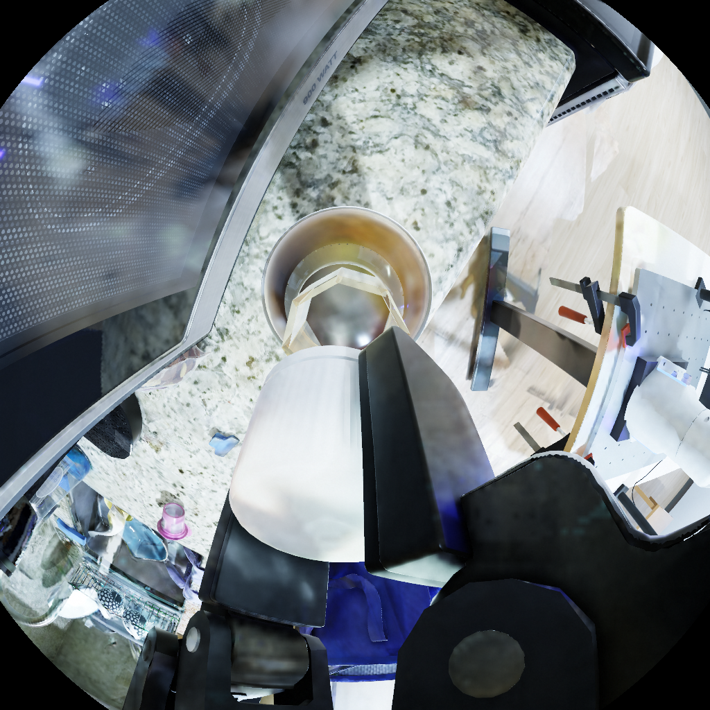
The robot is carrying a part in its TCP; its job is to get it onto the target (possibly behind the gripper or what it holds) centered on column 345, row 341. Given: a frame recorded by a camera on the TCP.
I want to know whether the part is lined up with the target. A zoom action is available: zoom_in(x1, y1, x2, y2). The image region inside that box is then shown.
zoom_in(140, 230, 530, 620)
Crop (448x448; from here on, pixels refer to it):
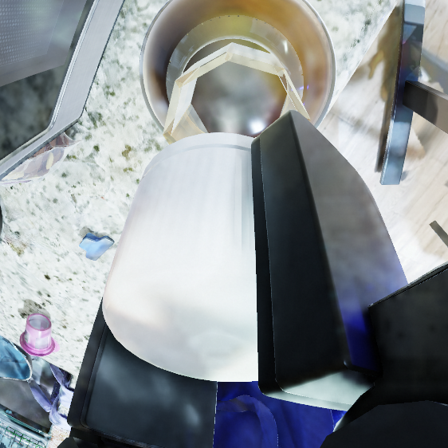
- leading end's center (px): (224, 210)
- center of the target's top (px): (236, 127)
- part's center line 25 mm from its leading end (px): (210, 341)
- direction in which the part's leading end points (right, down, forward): [0.02, -0.49, 0.87]
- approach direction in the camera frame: [0.00, -0.35, 0.94]
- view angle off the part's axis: 41°
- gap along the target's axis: 4.4 mm
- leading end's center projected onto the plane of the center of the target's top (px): (226, 198)
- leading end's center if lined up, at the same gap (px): (235, 136)
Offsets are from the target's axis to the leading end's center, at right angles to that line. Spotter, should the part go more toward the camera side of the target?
Yes
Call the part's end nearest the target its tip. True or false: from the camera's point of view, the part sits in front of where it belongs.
False
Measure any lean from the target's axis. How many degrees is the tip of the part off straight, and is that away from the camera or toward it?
9°, toward the camera
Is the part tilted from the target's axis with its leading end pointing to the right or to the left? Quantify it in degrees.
0°
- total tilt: 9°
